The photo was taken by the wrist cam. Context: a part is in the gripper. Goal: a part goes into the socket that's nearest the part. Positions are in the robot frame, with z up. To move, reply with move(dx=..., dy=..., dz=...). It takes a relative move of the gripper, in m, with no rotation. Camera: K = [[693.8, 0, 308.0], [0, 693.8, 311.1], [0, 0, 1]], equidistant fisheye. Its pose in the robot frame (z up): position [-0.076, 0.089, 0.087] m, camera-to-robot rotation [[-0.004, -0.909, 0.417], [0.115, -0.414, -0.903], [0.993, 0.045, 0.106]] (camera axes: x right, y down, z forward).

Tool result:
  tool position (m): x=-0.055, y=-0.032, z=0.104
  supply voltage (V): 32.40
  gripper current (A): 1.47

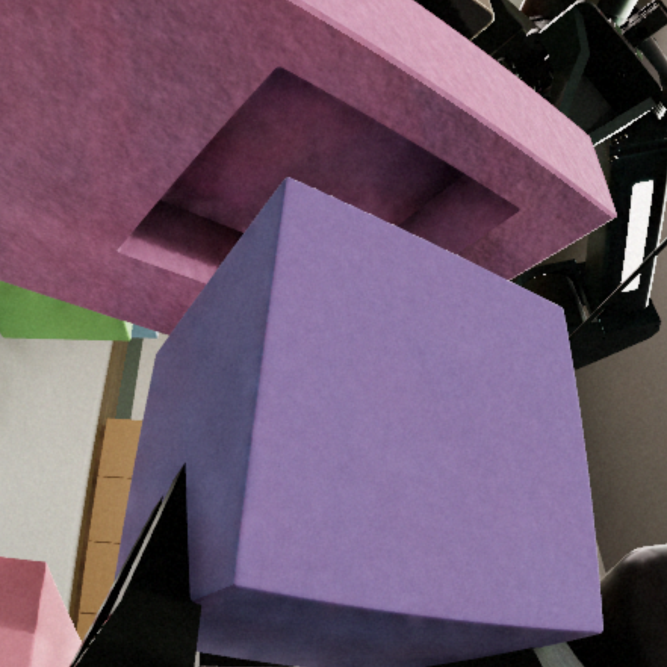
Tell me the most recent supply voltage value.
32.40 V
